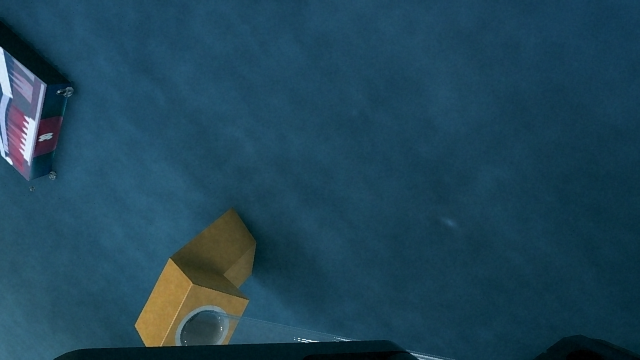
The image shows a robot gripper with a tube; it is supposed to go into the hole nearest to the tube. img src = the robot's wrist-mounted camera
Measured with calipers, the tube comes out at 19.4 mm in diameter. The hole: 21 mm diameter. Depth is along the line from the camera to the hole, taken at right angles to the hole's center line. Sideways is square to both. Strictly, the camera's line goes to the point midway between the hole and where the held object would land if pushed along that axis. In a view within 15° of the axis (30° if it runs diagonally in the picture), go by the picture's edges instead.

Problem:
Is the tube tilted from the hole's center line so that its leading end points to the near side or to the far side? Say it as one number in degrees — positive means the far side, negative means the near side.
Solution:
7

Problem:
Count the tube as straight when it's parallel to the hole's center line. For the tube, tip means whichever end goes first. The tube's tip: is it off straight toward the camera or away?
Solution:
Away, by 7°.

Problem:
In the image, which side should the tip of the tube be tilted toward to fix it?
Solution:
Right

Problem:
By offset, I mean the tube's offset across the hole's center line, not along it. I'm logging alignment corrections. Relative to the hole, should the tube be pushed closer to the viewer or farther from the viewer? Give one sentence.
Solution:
It should be pushed farther from the viewer.

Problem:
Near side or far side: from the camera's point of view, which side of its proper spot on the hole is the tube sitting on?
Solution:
Near side

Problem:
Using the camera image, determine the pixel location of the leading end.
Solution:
[202, 332]

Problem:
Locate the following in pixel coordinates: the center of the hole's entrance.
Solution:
[203, 331]

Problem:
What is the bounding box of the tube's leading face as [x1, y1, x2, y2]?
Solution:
[182, 309, 221, 355]

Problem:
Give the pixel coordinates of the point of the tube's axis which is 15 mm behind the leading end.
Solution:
[222, 337]

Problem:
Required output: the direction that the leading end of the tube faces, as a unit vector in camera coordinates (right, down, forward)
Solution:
[-0.74, 0.08, 0.67]

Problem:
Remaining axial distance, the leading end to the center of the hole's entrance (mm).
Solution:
5.8 mm

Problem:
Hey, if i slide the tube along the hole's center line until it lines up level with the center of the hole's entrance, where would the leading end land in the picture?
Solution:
[197, 326]

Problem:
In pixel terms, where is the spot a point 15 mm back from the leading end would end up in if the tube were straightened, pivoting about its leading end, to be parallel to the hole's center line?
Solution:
[216, 349]
